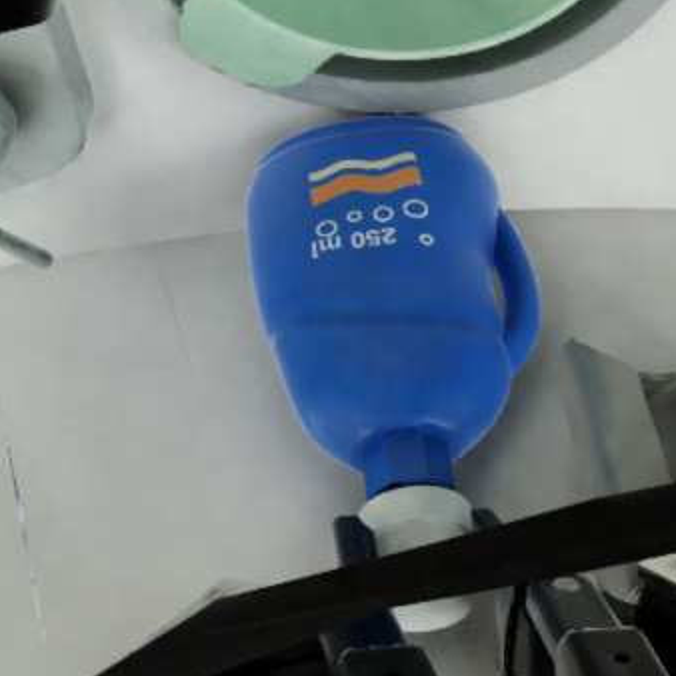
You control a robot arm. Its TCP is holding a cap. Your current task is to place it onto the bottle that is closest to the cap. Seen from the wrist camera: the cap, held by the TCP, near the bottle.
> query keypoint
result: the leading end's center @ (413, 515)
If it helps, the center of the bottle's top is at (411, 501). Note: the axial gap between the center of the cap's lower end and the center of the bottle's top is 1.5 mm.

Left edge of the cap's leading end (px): (356, 523)
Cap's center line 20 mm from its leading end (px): (425, 599)
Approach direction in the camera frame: [-0.03, -0.89, 0.46]
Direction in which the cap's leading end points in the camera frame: [-0.03, -0.86, 0.51]
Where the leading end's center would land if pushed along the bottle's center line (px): (413, 509)
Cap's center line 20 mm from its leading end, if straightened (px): (424, 601)
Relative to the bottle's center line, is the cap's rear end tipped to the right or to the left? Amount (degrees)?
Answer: 0°
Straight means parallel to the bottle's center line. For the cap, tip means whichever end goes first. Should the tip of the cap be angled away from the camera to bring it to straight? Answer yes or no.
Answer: no
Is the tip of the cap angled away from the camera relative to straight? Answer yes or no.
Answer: yes
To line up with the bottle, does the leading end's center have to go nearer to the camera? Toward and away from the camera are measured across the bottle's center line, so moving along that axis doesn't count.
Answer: Yes
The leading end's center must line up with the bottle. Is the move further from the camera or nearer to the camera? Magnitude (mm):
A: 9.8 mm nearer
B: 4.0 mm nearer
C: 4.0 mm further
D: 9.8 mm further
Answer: B
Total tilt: 4°
